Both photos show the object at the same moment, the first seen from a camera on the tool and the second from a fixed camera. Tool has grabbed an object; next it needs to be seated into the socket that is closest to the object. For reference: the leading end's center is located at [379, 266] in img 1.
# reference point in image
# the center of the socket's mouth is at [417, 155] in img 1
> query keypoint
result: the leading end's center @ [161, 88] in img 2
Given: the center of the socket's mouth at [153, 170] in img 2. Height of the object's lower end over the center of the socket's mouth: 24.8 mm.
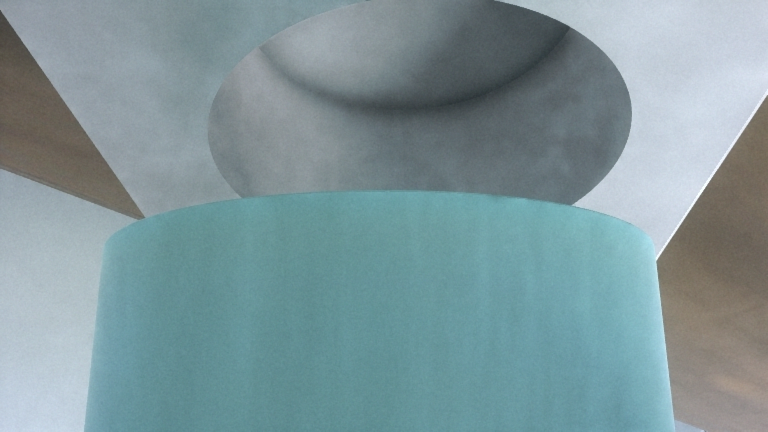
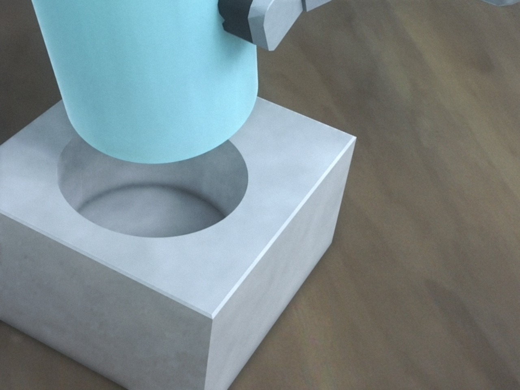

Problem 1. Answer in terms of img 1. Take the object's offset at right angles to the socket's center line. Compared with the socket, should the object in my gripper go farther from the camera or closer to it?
It should go farther from the camera.
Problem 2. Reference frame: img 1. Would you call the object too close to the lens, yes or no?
Yes
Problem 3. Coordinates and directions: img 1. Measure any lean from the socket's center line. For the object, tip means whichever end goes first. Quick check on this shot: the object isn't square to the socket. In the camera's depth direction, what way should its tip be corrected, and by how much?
Away from the camera, 15°
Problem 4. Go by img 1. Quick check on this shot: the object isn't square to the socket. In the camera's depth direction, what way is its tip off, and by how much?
Toward the camera, 15°
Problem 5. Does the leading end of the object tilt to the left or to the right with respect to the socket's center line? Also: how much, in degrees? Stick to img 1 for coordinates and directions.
1 degree right
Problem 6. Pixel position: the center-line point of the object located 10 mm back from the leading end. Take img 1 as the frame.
[379, 348]
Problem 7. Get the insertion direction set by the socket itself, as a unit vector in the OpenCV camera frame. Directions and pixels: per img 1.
[-0.01, -0.86, 0.50]
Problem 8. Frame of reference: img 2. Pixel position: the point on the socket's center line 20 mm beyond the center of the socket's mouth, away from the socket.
[155, 123]
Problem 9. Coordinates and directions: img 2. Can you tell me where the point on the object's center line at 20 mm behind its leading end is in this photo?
[154, 44]
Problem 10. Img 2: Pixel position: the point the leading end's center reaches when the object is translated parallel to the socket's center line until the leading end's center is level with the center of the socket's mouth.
[158, 146]
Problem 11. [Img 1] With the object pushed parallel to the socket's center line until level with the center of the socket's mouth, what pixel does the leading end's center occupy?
[377, 108]
